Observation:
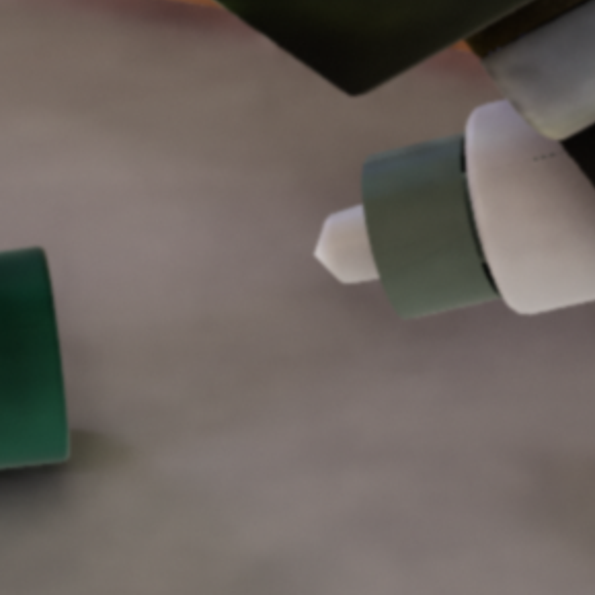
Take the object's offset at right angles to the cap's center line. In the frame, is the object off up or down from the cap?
up

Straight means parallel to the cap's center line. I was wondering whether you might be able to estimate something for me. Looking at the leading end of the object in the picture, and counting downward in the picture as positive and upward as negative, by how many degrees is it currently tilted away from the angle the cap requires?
+6°

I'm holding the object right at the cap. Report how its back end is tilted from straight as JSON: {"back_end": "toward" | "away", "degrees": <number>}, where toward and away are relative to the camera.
{"back_end": "toward", "degrees": 20}

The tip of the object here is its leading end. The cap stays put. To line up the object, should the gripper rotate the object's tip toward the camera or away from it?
Rotate the tip 20° toward the camera.

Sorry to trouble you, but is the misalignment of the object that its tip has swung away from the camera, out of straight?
Yes
